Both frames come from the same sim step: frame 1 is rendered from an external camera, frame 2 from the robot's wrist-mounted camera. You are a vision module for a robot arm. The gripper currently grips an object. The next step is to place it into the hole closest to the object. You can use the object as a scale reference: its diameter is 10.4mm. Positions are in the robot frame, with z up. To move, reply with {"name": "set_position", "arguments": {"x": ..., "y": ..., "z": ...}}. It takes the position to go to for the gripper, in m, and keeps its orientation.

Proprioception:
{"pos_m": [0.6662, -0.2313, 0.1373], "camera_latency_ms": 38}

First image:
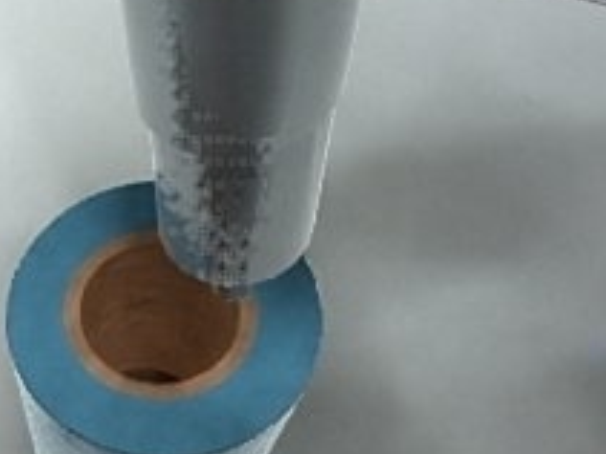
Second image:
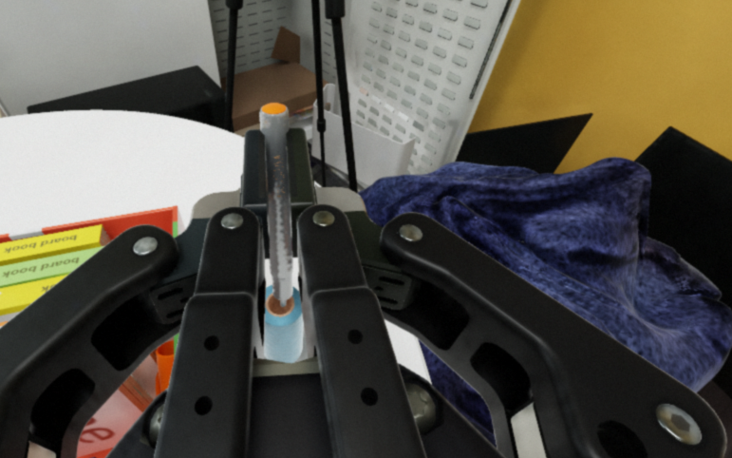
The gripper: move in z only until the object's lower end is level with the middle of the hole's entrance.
{"name": "set_position", "arguments": {"x": 0.6662, "y": -0.2313, "z": 0.1316}}
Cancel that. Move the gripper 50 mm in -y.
{"name": "set_position", "arguments": {"x": 0.6662, "y": -0.2813, "z": 0.1373}}
